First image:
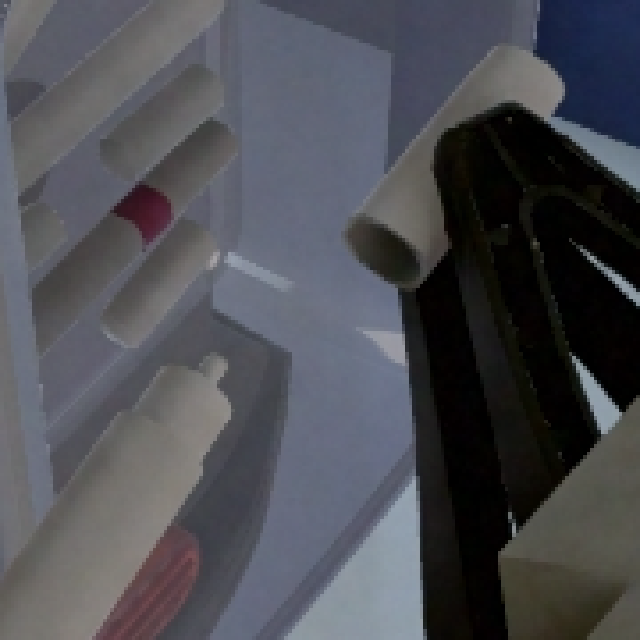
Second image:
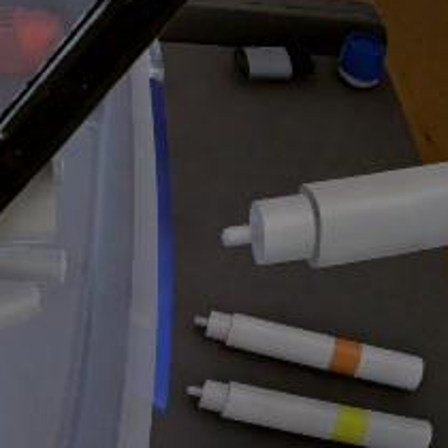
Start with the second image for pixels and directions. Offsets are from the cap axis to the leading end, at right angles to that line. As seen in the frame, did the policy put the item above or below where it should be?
Below
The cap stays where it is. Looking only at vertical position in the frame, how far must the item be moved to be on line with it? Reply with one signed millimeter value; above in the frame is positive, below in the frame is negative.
+8.1 mm
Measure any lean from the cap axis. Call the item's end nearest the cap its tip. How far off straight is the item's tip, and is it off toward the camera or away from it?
6°, away from the camera
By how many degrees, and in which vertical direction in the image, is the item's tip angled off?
2° down
